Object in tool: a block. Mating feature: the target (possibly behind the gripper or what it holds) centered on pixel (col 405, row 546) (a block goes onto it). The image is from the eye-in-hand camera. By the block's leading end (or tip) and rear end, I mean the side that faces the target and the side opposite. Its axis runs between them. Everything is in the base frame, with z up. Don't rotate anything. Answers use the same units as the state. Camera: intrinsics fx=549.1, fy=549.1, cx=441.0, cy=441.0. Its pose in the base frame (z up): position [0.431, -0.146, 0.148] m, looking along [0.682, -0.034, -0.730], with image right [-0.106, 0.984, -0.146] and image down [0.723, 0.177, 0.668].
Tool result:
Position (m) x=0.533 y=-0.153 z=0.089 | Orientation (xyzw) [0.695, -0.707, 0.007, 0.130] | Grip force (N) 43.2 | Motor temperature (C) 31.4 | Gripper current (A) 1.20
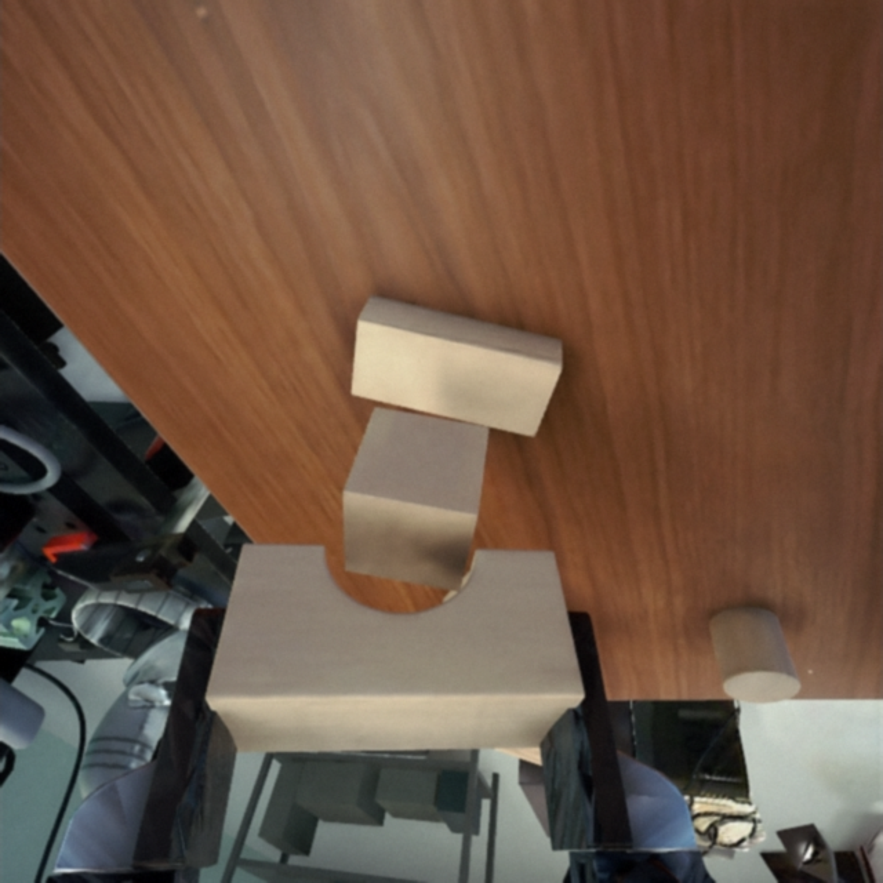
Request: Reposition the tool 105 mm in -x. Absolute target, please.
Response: x=0.428 y=-0.153 z=0.089
